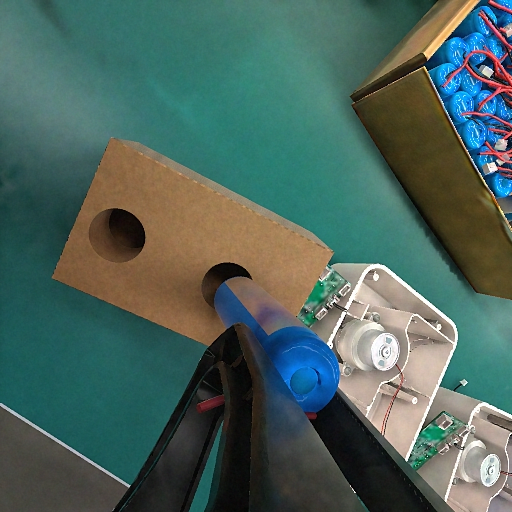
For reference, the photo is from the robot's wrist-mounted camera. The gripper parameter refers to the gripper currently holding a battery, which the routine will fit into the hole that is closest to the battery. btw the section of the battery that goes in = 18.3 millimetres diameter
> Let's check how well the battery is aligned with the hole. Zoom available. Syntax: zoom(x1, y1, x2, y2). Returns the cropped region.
zoom(150, 230, 370, 450)
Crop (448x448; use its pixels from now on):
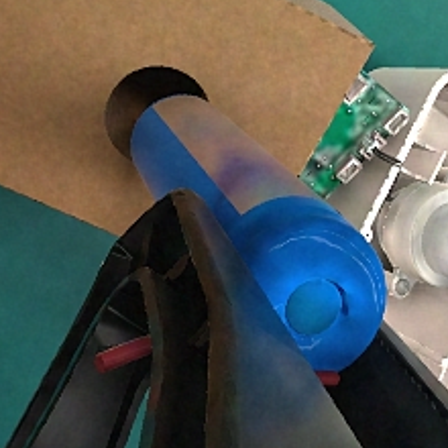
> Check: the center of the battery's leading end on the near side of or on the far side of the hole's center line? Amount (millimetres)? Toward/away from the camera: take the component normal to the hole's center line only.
far side, 3.7 mm
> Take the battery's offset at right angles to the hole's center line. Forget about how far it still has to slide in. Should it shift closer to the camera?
Yes
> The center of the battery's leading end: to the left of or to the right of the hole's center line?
right
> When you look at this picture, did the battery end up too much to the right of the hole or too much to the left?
right
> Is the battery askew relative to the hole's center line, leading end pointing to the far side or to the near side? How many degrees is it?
far side, 5 deg
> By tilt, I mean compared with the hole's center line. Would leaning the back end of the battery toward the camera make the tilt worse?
Yes
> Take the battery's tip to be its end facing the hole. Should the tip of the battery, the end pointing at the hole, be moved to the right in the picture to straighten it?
Yes
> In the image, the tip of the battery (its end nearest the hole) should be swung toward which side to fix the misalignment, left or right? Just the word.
right
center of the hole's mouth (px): [158, 117]
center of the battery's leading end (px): [178, 141]
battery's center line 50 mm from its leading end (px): [266, 249]
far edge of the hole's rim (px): [159, 167]
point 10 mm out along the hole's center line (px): [157, 136]
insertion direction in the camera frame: [-0.07, -0.25, 0.97]
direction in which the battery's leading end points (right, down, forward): [-0.26, -0.16, 0.95]
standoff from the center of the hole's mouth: 3.3 mm
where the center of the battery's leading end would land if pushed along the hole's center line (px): [178, 135]
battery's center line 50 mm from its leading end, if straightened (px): [187, 288]
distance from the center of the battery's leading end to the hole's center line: 5.2 mm
